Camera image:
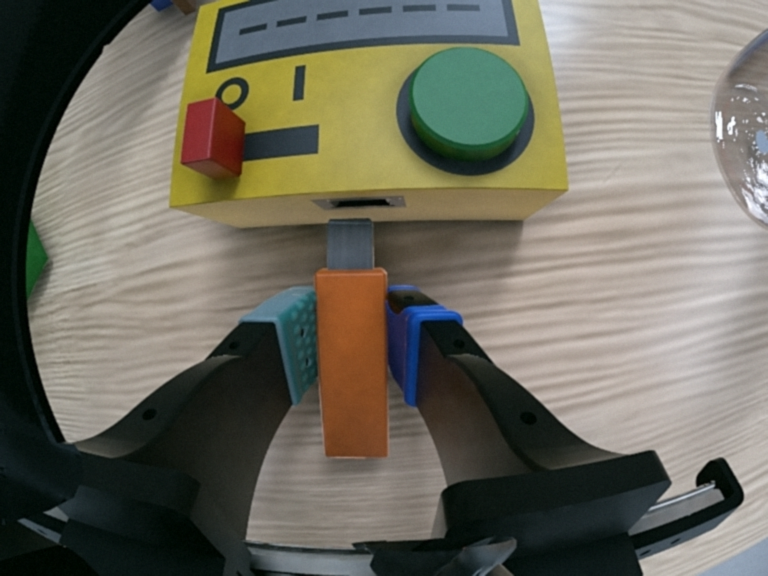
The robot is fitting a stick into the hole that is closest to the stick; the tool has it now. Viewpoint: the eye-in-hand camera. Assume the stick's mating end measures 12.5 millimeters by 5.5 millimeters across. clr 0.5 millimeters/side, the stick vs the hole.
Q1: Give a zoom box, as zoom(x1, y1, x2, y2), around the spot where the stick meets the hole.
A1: zoom(230, 190, 430, 390)
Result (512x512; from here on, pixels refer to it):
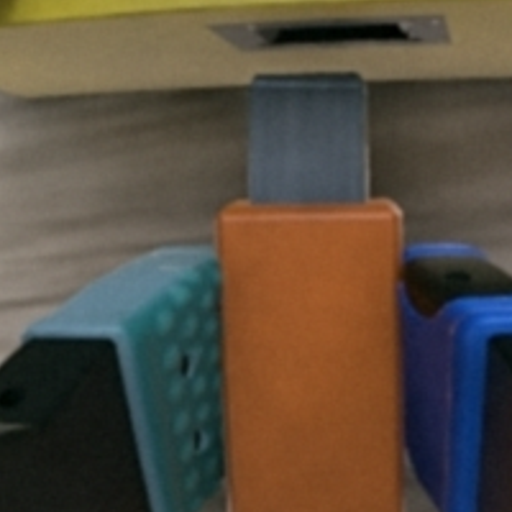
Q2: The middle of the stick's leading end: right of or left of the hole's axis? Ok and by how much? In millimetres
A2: 2.8 mm left
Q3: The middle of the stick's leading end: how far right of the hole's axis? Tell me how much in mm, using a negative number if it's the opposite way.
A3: -2.8
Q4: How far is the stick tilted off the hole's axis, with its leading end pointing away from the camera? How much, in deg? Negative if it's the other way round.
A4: -7
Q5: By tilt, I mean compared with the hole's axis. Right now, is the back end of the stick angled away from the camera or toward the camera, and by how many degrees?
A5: Away from the camera, 7 degrees
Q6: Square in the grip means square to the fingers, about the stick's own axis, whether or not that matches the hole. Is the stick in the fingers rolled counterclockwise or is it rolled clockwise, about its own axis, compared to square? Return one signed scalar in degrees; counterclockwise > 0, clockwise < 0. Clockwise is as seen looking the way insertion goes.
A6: 2
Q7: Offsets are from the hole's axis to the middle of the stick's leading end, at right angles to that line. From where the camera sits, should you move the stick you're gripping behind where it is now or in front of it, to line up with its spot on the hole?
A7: In front
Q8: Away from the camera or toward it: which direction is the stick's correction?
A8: Toward the camera.
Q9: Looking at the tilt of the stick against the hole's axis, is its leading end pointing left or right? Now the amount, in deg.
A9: 1 degree left
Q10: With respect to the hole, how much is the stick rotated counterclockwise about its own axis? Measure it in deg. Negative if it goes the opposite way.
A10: -6
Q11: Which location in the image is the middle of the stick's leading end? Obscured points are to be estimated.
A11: (307, 73)
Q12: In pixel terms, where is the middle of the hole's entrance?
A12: (334, 34)
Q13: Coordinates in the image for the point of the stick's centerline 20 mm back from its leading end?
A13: (311, 256)
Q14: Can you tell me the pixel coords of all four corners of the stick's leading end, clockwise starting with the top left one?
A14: (246, 73), (364, 71), (366, 73), (254, 75)
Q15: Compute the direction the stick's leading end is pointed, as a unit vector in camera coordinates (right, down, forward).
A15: [-0.01, -0.99, -0.14]
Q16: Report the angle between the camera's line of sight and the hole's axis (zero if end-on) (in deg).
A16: 78
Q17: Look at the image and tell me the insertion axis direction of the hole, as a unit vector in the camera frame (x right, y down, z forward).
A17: [-0.01, -1.00, -0.01]
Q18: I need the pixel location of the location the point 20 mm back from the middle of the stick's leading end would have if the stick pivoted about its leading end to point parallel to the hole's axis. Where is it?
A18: (308, 258)
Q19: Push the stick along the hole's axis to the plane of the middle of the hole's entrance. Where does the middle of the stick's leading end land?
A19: (307, 41)
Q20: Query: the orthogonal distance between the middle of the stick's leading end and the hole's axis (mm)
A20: 4.7
